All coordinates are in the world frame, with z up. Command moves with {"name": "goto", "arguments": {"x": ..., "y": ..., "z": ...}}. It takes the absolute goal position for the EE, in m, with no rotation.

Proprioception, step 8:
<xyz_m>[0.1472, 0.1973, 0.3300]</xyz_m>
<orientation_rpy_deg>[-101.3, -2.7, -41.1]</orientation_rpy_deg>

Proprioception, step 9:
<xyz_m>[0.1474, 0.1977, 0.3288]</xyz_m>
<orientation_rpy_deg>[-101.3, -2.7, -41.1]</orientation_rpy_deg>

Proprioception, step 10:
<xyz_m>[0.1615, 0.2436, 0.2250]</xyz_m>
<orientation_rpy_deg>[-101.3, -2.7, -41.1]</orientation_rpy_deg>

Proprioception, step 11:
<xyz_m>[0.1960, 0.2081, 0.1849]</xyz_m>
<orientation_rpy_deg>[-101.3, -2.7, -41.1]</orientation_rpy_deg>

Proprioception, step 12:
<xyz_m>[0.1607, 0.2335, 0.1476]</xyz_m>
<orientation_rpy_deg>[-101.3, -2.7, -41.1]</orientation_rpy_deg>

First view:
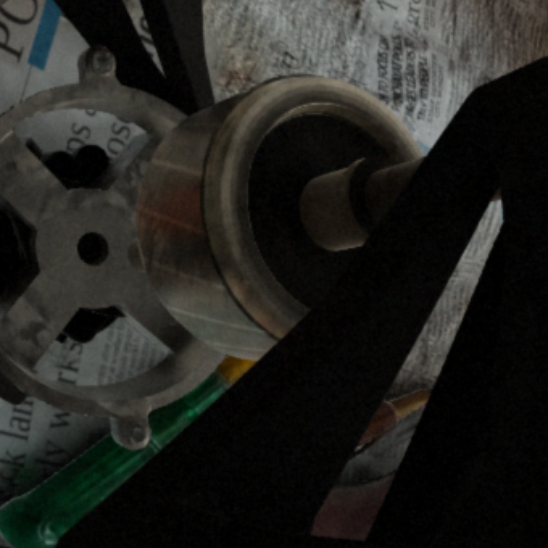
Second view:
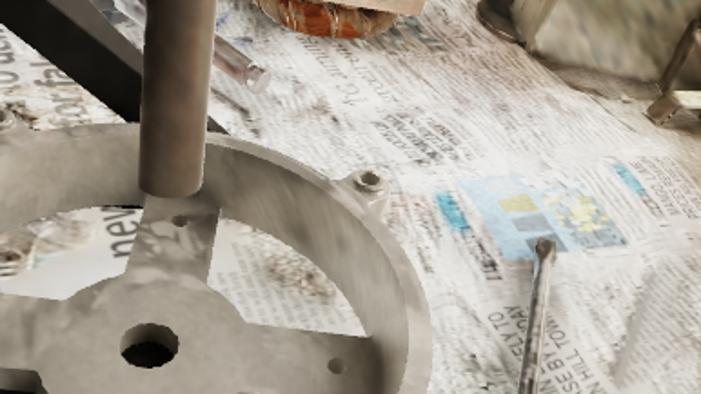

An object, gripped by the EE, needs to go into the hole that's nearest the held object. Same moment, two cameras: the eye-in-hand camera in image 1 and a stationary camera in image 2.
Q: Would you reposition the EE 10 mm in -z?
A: {"name": "goto", "arguments": {"x": 0.1607, "y": 0.2335, "z": 0.1376}}

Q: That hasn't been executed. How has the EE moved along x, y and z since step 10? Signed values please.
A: [-0.0008, -0.0101, -0.0774]
